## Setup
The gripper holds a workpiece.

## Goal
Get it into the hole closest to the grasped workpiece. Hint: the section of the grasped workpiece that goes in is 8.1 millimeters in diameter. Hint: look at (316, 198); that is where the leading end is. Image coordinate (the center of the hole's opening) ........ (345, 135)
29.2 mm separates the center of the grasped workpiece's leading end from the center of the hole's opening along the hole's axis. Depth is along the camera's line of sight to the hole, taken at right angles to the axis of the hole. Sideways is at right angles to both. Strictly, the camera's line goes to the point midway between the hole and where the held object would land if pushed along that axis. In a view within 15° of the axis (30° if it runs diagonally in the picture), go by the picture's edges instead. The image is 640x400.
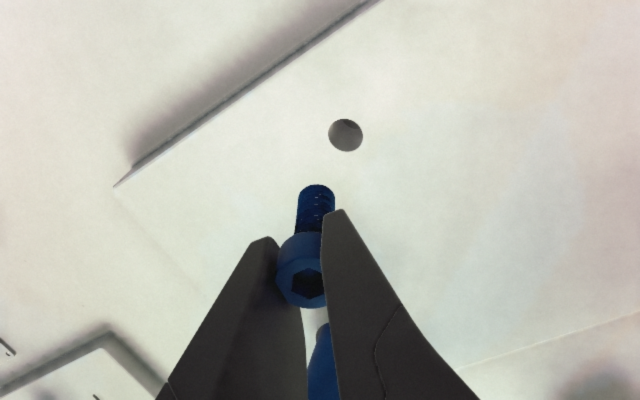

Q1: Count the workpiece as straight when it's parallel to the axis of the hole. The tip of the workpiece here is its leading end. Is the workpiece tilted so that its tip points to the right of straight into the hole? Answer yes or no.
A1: no

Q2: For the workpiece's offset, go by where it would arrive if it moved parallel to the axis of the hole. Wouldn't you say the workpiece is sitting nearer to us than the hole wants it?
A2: No

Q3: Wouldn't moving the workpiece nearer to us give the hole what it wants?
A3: Yes
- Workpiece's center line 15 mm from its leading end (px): (312, 239)
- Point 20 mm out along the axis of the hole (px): (326, 172)
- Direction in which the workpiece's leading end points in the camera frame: [0.05, -0.55, 0.83]
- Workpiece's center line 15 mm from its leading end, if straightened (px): (297, 236)
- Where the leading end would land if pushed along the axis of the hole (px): (345, 141)
